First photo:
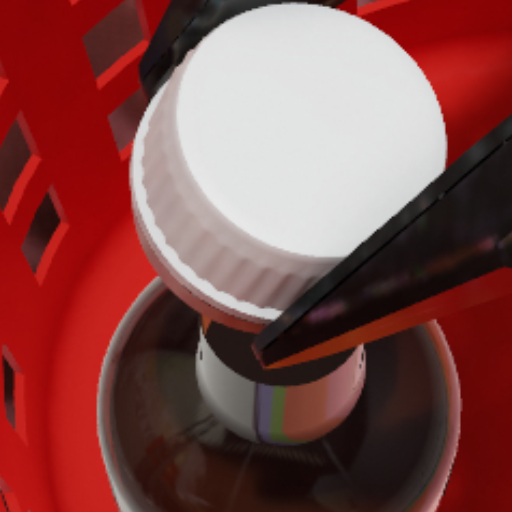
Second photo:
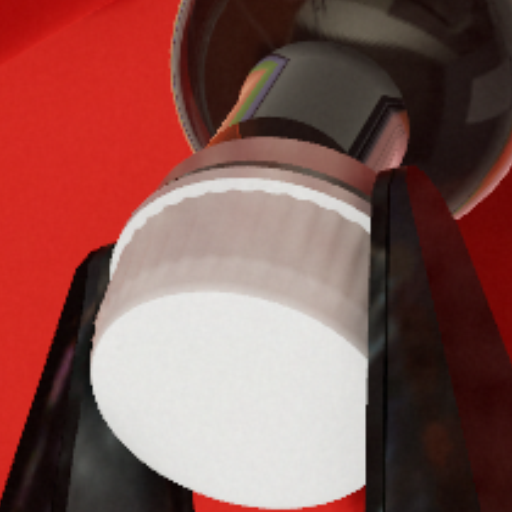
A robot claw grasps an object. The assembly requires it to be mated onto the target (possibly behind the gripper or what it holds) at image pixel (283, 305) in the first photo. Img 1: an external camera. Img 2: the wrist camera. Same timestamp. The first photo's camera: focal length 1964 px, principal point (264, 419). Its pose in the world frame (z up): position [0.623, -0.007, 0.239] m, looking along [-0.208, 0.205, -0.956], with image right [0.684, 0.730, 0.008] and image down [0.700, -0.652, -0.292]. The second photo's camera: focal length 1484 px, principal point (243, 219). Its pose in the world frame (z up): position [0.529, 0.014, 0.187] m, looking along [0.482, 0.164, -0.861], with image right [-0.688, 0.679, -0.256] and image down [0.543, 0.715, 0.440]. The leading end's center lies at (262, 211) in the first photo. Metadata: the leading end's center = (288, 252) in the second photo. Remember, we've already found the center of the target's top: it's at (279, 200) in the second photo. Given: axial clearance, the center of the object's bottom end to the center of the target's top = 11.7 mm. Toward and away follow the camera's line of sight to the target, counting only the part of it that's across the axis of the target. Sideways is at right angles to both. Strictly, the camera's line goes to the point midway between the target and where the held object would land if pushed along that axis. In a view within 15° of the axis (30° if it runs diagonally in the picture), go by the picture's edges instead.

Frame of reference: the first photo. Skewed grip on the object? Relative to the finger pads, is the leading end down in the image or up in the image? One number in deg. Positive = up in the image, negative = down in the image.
1
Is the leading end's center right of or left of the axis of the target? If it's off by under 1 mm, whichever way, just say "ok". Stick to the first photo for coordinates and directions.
left
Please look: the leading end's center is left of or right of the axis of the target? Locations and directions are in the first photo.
left
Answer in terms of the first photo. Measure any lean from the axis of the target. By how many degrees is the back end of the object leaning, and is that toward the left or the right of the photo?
14°, toward the right.
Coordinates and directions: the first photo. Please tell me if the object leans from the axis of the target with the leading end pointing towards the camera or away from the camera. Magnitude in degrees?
towards, 1 degree
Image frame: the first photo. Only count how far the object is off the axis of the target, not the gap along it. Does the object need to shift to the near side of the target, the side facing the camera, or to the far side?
near
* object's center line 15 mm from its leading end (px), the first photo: (313, 128)
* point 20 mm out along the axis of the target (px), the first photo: (287, 211)
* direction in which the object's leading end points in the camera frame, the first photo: [-0.24, 0.30, 0.92]
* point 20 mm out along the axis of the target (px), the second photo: (209, 327)
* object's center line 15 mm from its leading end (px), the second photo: (241, 405)
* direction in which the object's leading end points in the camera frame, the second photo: [0.23, -0.64, 0.73]
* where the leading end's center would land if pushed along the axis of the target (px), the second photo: (323, 183)
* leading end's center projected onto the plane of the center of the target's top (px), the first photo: (261, 265)
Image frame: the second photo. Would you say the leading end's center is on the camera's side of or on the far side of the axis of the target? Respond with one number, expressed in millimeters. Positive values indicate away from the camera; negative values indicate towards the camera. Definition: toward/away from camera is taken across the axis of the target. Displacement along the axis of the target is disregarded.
-3.2
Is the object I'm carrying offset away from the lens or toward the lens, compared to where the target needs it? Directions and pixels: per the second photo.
It's offset toward the lens.
